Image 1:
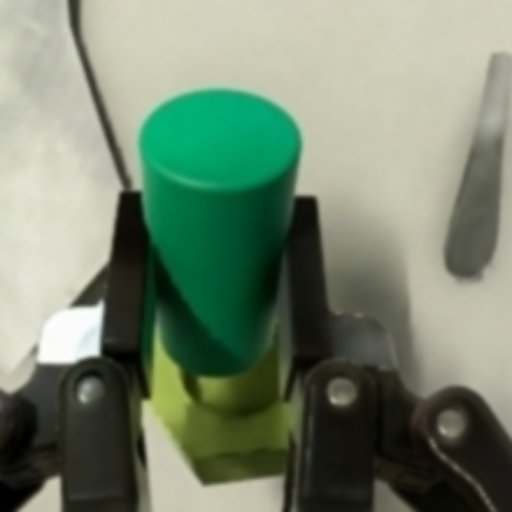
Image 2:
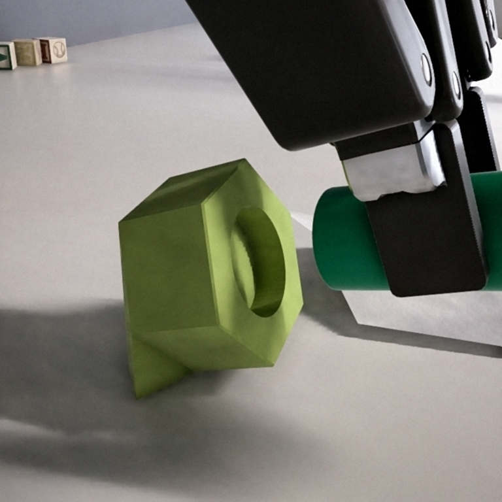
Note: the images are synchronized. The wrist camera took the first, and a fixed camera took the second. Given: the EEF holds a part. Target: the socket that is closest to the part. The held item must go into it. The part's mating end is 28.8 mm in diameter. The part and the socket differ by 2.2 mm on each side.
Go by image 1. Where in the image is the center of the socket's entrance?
(236, 362)
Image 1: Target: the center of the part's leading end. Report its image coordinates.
(215, 330)
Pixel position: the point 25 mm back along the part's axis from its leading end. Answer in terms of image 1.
(216, 266)
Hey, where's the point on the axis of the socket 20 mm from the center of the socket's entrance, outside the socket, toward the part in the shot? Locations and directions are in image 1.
(231, 327)
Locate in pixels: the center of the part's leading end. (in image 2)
(332, 239)
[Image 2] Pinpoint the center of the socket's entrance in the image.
(260, 260)
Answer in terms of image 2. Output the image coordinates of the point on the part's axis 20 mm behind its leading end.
(403, 235)
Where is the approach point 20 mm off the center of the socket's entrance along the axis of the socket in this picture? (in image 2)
(323, 250)
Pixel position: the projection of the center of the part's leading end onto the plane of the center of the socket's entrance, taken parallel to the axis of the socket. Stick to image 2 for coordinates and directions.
(263, 250)
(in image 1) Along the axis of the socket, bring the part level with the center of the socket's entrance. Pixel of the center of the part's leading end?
(222, 368)
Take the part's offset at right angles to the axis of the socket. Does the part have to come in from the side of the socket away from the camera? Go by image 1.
No
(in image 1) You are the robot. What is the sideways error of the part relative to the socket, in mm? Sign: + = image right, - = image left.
-4.1 mm
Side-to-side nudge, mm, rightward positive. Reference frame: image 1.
4.1 mm
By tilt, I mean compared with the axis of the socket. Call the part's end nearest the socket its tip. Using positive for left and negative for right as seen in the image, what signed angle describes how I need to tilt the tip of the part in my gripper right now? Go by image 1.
-6.2°
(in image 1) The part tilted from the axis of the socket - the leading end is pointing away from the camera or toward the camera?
Toward
